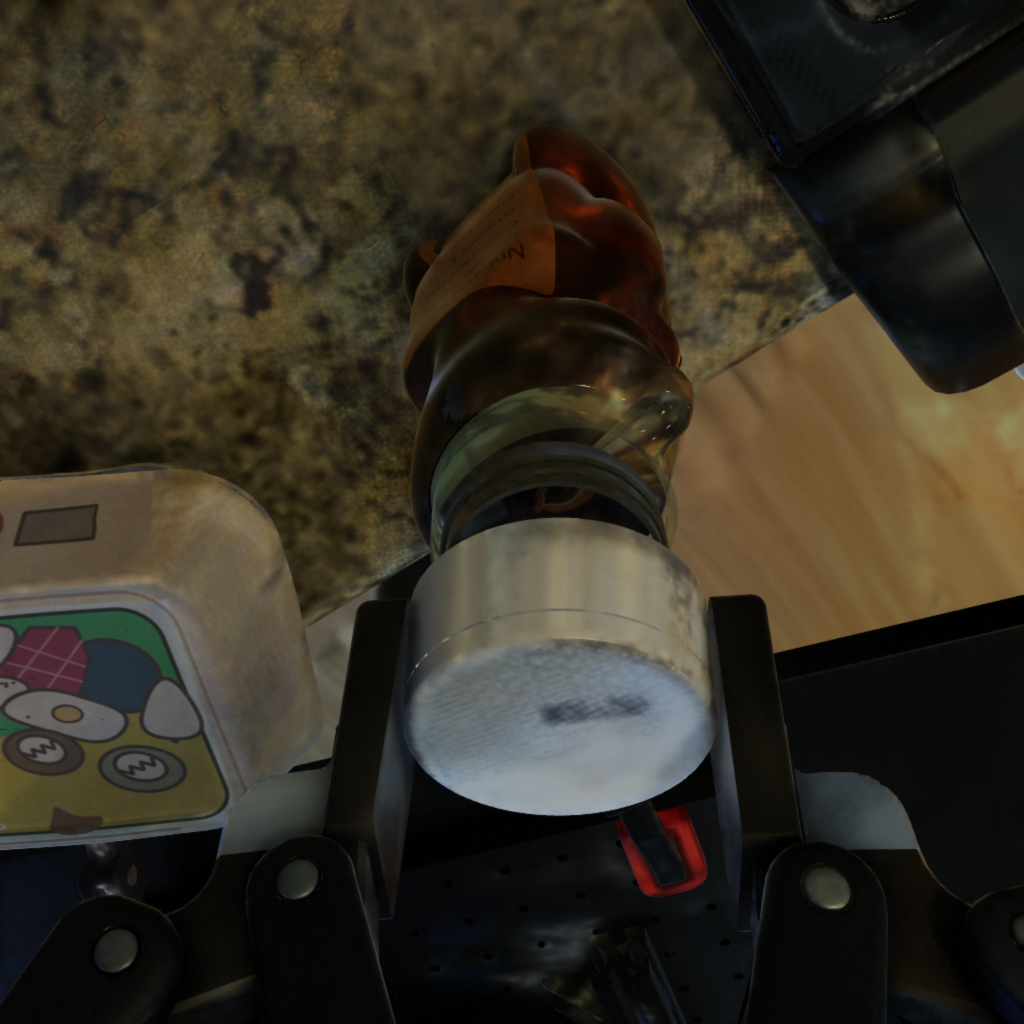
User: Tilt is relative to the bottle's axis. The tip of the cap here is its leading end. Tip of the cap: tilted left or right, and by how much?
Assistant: Right by 2°
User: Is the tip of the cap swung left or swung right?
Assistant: It's swung right.
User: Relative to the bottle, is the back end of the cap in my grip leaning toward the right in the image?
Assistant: No
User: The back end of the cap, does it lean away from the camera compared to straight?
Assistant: Yes
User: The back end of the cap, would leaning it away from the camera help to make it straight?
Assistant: No
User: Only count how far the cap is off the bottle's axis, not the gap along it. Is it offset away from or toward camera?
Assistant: Toward
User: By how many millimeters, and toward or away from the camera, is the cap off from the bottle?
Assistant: 2 mm toward the camera.
